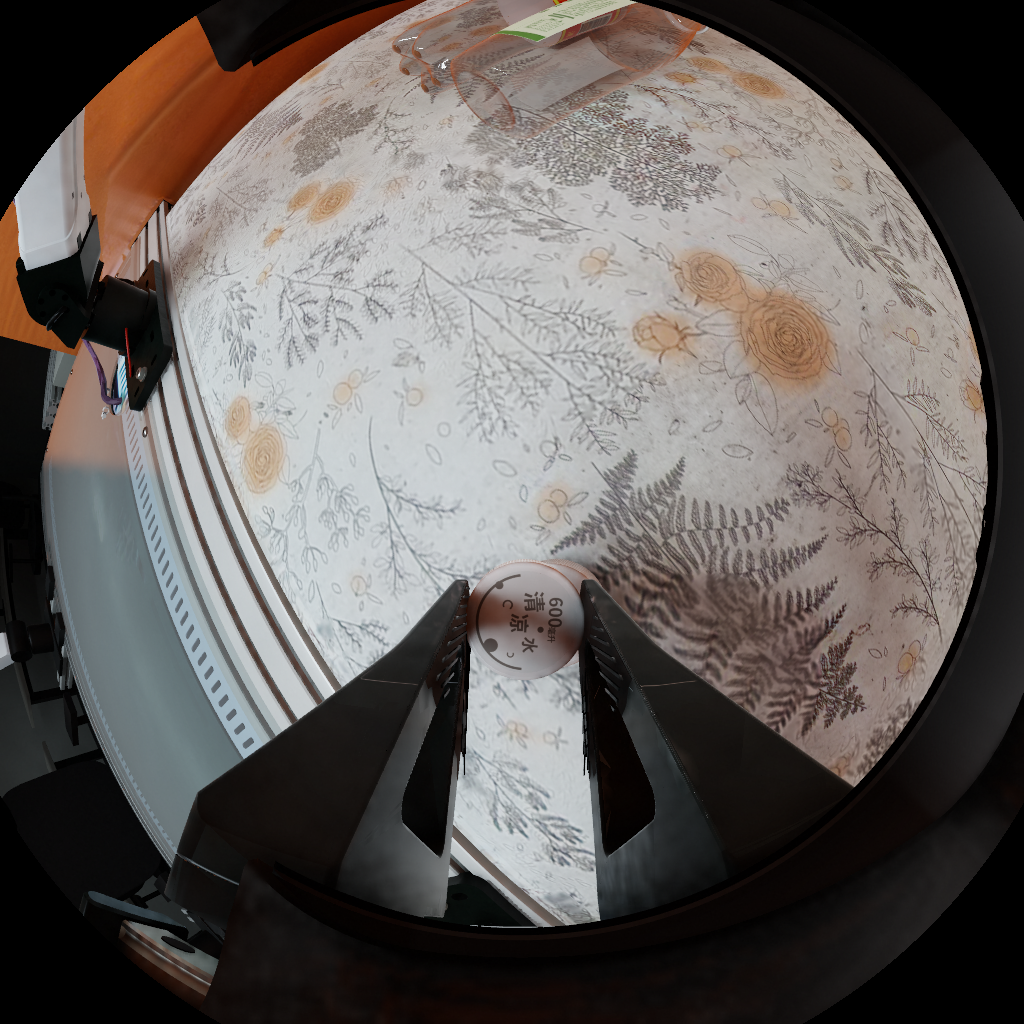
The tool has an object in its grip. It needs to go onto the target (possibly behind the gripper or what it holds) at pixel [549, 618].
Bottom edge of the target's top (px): (548, 669)
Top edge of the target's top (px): (550, 563)
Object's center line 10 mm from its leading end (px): (524, 619)
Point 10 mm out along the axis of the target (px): (544, 624)
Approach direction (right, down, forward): [0.26, 0.03, 0.96]
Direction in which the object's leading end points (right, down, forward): [0.01, 0.11, 0.99]
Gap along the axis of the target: 33.9 mm
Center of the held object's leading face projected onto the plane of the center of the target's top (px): (547, 593)

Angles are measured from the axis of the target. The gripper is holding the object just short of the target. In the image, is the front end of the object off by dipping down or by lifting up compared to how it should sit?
down

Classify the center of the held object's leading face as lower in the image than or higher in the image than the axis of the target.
Higher

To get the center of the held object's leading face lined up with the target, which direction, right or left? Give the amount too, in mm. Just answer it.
1.0 mm right

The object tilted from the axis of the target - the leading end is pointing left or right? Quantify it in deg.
14 degrees left

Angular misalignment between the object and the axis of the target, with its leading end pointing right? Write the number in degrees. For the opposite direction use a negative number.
-14
